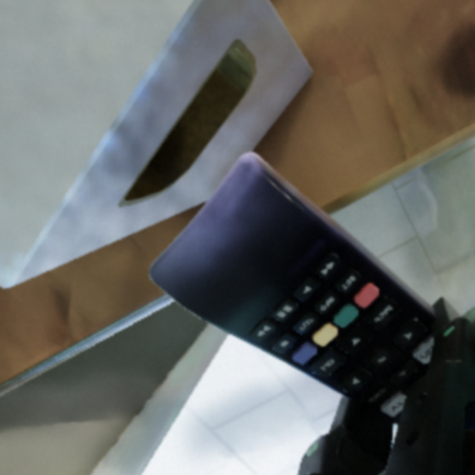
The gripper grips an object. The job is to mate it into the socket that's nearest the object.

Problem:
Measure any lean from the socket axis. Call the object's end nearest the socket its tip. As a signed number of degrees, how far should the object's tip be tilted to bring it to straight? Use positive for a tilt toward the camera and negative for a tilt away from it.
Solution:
-10°
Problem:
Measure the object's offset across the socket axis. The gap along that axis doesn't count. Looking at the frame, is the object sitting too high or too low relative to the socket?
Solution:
Too low
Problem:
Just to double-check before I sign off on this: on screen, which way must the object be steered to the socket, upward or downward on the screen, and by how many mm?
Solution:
Upward, 16 mm
